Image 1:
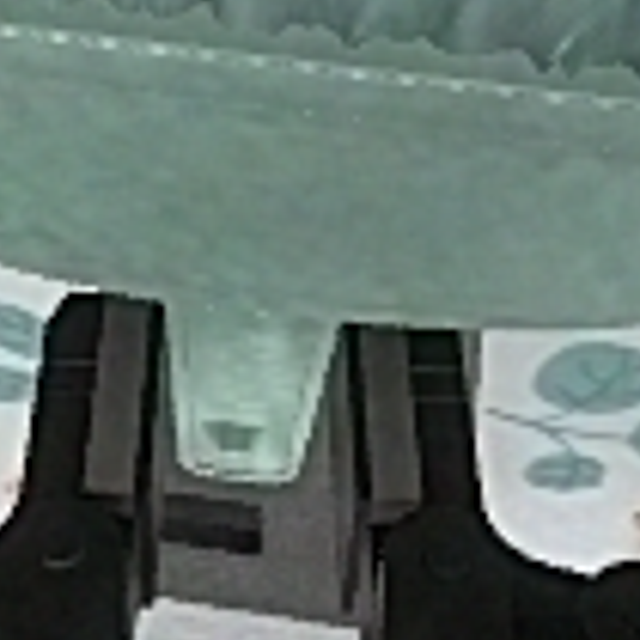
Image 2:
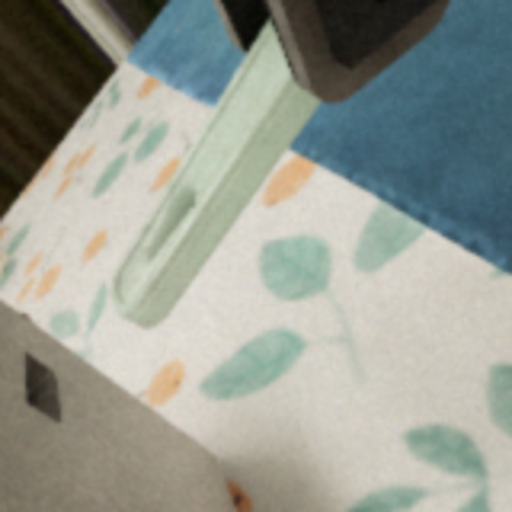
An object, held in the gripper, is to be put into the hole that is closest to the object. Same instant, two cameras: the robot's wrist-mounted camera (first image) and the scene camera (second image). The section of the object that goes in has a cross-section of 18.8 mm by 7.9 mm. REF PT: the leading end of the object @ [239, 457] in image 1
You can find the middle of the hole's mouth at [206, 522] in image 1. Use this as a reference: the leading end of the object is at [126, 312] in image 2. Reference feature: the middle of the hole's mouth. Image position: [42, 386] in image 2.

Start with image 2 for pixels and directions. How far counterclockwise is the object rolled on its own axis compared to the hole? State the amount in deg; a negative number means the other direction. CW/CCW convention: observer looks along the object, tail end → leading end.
2

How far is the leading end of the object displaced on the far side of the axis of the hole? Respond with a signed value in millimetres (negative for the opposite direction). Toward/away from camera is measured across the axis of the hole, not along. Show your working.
Image 2: leading end at [126, 312], hole at [42, 386]
Image 1: leading end at [239, 457], hole at [206, 522]
Let g be the gap along the axis, d the offset away from image 2's camera, and s the offset to the right in image 2
s ≈ 1.8 mm
In image 2 it looks 23.5 mm out along the axis: 0.91 g + 0.42 d = 23.5
In image 1 it looks 4.1 mm across the axis (right is positive): -0.88 d + 0.47 s = 4.1
Solving: g = 27.5 mm, d = -3.7 mm
Answer: -3.7

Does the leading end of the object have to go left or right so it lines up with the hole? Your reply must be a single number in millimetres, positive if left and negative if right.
1.8

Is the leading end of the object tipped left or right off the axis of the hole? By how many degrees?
Right, 10 deg
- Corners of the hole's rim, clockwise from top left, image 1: [153, 488], [267, 506], [260, 557], [144, 538]
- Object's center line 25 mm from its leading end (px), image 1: [247, 411]
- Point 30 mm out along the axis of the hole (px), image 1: [215, 447]
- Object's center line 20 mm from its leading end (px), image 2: [183, 230]
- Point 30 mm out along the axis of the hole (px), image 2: [131, 295]
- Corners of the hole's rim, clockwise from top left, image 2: [24, 351], [56, 373], [62, 425], [26, 403]
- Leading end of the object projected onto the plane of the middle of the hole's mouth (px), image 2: [43, 397]
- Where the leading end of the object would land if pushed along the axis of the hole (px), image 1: [229, 526]
